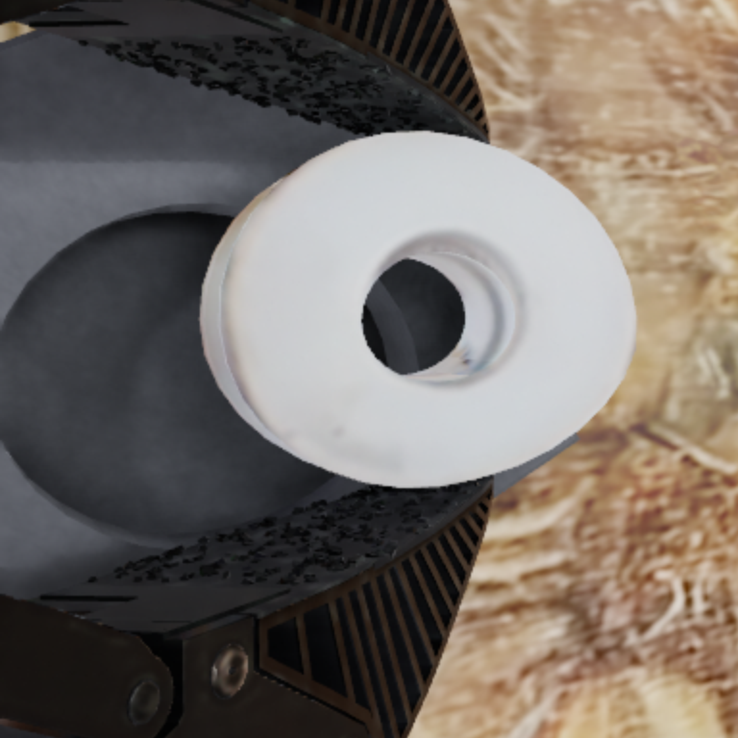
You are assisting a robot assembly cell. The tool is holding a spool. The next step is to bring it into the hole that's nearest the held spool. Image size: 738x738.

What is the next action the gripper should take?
Tilt the spool's back end 4.0° to the right, pivoting on its leading end. Shift the spool 24 mm to the left and 9 mm toward the bottom of the picture. Then push it straight in.
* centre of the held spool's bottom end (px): [402, 318]
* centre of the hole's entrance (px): [225, 381]
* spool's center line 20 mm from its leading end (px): [431, 318]
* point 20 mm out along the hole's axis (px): [250, 387]
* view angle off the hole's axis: 8.8°
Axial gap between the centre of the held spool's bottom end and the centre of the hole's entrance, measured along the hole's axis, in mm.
Hard to tell from nearly end-on: probably 0 to 16 mm. A look from the side would help.
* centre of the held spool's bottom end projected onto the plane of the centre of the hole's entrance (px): [394, 318]
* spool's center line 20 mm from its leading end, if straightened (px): [441, 318]
